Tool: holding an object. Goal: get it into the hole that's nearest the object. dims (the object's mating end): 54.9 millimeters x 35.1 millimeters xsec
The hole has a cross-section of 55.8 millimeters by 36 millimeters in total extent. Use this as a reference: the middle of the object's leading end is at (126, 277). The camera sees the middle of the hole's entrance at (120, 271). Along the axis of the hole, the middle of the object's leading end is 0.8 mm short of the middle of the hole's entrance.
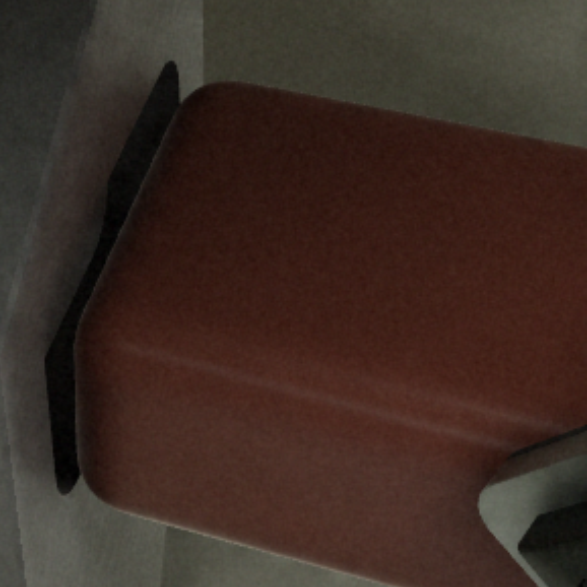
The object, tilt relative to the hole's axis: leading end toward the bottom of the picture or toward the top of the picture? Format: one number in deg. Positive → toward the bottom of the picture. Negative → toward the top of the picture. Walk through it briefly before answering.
Leading end at (126, 277)
50 mm back along its center line: (522, 368)
If it were straight, that would be at (525, 353)
The difference has a component of 15.0 px toward the bottom of the picture
At about 8.29 px/mm, that's 15.0 / 8.29 = 1.8 mm
Its back end leans asin(1.8 / 50) = 2° that way, so its leading end points toward the top of the picture
=> -2

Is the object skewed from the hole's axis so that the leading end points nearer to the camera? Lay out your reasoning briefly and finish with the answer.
If it were straight, the object would be seen about 76° from end-on
It's seen about 78° from end-on
Its back end leans 78 - 76 = 2° further from the camera, so its leading end points nearer to the camera
=> Yes

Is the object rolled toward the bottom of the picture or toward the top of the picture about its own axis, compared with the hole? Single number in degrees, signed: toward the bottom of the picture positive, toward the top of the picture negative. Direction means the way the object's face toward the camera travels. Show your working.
Across its leading end, its midline runs from (66, 411) to (178, 159)
Matched to the hole, that would run from (66, 409) to (178, 162)
So it's rolled about 1° toward the bottom of the picture
=> 1

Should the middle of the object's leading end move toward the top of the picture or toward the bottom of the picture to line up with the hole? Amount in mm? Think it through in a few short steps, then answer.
Leading end at (126, 277), hole at (120, 271)
Gap along the axis ≈ 0.8 mm
Pushed straight in, it lands at (120, 276)
Its miss has a component of 4.9 px toward the bottom of the picture
Scale that way ≈ 7.69 px/mm
Offset = 4.9 / 7.69 = 0.6 mm
=> Up, 0.6 mm

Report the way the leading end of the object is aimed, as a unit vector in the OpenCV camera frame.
[-0.93, -0.20, 0.32]
